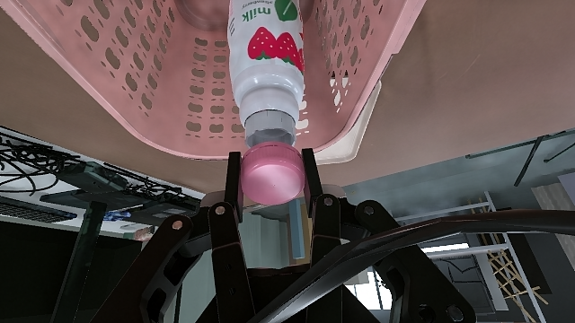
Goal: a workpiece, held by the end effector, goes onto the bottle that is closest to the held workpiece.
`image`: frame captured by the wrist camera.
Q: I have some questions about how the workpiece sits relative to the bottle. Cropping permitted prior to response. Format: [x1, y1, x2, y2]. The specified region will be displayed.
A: [230, 110, 330, 210]
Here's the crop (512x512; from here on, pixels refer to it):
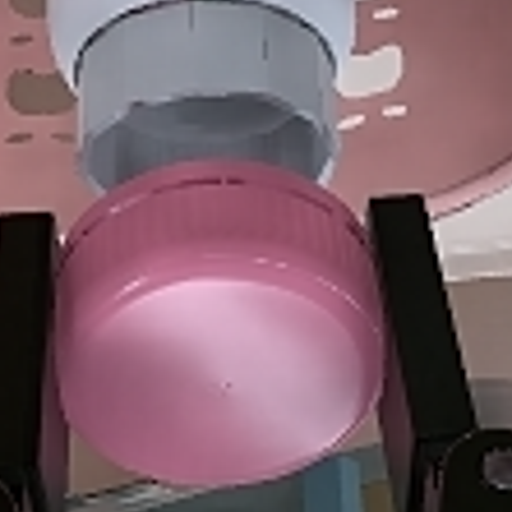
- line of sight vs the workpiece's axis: 42°
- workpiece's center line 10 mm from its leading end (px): (220, 346)
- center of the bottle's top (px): (209, 164)
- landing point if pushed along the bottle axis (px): (211, 163)
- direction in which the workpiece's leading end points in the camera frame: [-0.09, -0.65, 0.75]
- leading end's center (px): (217, 289)
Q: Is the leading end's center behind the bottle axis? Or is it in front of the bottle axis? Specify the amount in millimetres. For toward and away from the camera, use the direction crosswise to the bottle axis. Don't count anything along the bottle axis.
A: 0 mm
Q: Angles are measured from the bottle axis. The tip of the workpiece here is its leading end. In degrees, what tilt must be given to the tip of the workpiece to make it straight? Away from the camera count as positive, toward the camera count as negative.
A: -23°
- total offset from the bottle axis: 0 mm
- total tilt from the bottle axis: 23°
